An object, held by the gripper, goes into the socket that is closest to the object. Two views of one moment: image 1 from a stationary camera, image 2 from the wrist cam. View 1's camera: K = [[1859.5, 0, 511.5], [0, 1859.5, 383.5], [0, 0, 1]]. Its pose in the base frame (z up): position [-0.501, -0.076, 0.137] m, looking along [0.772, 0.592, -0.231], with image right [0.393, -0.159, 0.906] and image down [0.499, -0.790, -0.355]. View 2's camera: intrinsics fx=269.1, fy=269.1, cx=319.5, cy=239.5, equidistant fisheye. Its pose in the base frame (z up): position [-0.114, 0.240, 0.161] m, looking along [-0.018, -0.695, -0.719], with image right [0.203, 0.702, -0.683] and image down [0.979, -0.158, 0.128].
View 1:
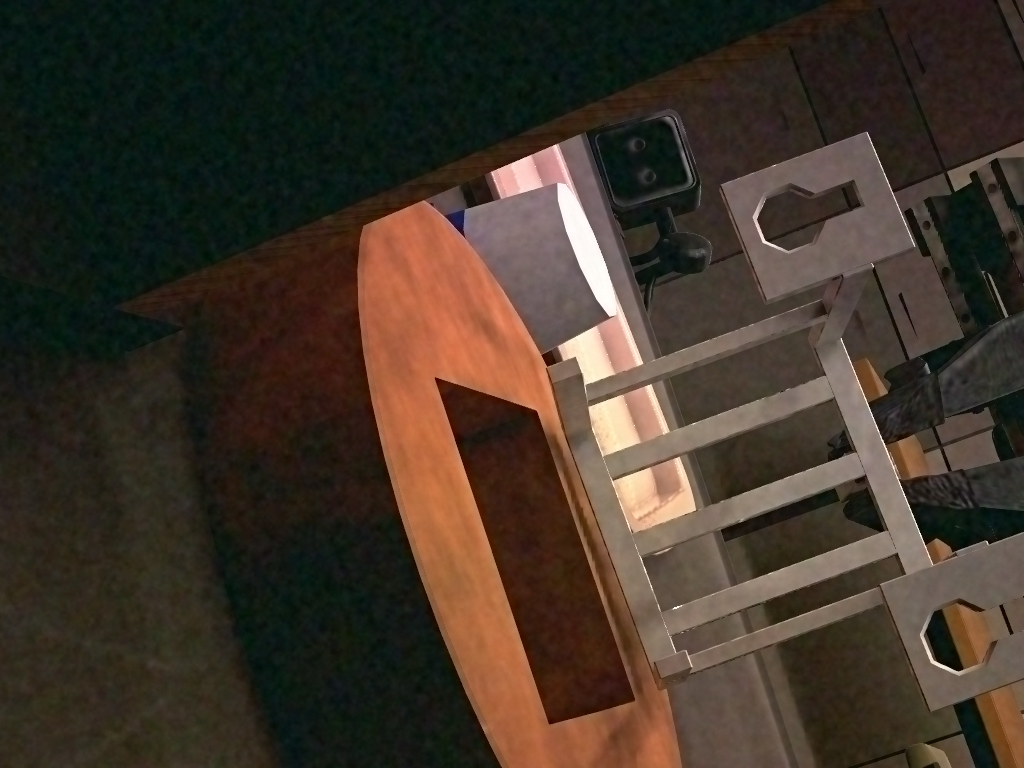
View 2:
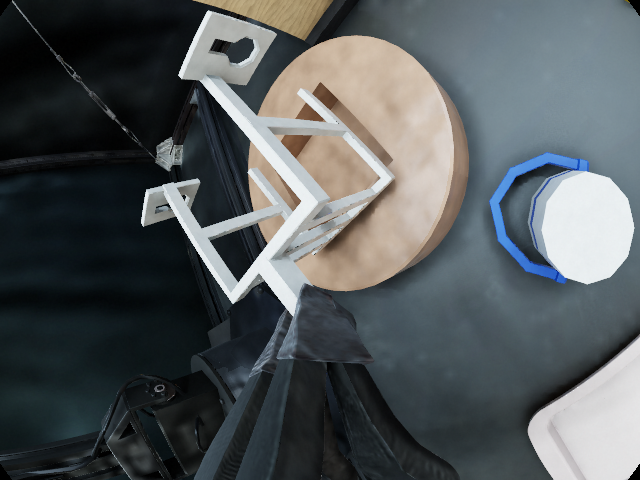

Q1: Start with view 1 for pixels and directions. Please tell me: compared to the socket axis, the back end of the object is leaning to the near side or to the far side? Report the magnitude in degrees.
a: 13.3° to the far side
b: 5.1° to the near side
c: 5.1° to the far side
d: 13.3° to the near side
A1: a
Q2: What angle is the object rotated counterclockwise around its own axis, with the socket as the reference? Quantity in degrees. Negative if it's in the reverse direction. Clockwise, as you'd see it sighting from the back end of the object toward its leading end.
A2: -0.6
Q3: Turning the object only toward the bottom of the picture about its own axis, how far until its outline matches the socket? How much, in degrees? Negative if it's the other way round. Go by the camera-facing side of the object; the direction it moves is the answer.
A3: +0.6
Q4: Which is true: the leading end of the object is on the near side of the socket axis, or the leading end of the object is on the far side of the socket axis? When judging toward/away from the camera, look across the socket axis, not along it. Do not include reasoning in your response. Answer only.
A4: Far side
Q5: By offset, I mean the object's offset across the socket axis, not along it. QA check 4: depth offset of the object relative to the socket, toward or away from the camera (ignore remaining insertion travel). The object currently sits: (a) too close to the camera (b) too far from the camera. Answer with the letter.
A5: b
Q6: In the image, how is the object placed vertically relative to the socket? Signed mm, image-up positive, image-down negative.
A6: -2.6 mm
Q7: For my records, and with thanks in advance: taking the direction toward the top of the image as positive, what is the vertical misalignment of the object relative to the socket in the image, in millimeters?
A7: -2.6 mm
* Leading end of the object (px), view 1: (605, 540)
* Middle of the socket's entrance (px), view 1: (542, 550)
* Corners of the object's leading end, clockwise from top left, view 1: (544, 366), (660, 680), (658, 691), (561, 426)
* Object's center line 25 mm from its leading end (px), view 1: (711, 502)
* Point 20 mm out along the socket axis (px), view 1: (626, 519)
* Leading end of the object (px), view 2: (313, 172)
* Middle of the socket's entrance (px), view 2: (318, 158)
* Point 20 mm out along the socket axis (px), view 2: (295, 156)
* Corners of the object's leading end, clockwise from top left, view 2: (307, 89), (396, 177), (319, 252), (254, 171)
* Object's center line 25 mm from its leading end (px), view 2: (286, 177)
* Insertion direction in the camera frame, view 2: [0.68, -0.13, 0.72]
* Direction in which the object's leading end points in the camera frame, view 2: [0.54, -0.30, 0.79]
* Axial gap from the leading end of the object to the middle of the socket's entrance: 11.5 mm
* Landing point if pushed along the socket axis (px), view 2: (326, 173)
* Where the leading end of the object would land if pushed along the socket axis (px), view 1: (558, 557)
